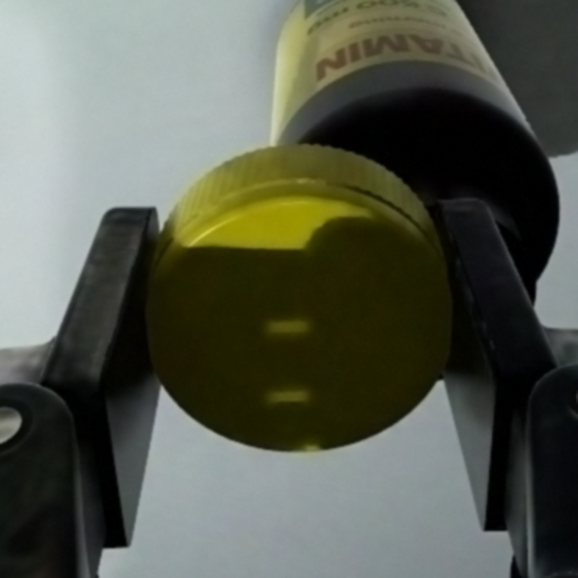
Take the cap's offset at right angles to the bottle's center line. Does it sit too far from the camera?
No.
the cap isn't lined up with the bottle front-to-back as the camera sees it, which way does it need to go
back, away from the camera
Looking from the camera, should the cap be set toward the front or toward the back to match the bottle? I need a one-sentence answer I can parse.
It should be set toward the back.
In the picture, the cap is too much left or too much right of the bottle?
Too much left
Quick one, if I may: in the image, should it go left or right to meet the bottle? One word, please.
right
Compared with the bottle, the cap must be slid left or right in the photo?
Right
